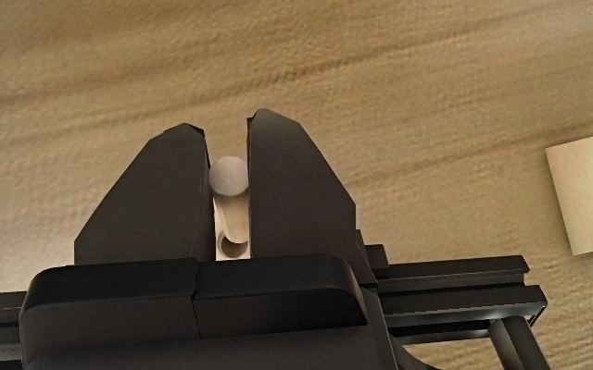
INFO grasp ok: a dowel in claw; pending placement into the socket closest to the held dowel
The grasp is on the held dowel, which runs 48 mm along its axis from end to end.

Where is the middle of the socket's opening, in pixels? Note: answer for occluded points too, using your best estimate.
(232,243)

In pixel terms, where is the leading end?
(239,228)

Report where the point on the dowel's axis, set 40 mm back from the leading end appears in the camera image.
(231,186)

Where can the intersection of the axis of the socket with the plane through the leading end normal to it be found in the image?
(232,242)

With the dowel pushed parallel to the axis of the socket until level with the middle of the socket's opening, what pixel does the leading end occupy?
(239,229)

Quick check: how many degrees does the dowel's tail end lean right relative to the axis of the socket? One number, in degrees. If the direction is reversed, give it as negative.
-2

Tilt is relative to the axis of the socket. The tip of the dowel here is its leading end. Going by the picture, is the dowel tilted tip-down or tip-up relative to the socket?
tip-down

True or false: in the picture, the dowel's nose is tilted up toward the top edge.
False

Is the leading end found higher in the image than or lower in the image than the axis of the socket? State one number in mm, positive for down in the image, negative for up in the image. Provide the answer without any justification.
-4.2
